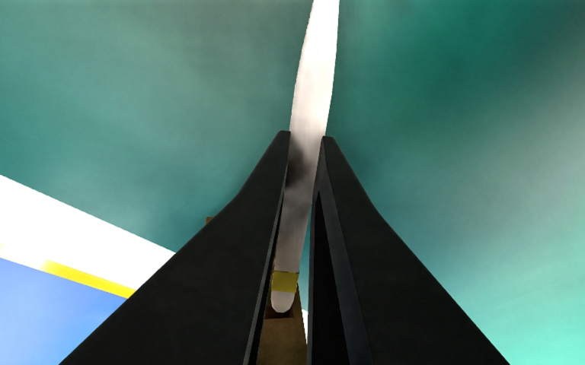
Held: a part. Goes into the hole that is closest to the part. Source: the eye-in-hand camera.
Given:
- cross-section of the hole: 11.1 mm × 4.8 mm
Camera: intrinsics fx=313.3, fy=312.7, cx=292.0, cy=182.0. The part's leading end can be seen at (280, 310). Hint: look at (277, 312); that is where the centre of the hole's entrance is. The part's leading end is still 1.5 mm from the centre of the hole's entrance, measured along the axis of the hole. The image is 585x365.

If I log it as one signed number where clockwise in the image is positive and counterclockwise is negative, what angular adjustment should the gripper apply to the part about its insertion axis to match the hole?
-9°
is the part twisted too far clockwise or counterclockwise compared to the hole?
clockwise
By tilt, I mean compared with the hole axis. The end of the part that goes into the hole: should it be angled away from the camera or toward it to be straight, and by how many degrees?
Away from the camera, 15°
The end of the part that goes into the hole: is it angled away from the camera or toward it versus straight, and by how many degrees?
Toward the camera, 15°
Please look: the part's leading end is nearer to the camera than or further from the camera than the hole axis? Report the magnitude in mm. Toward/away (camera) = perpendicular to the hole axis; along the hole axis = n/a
Further, 0.2 mm
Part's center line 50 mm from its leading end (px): (296, 188)
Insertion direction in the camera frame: [-0.12, 0.76, 0.64]
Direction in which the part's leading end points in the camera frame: [-0.11, 0.90, 0.42]
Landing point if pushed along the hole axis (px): (280, 312)
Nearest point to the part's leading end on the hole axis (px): (278, 310)
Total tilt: 16°
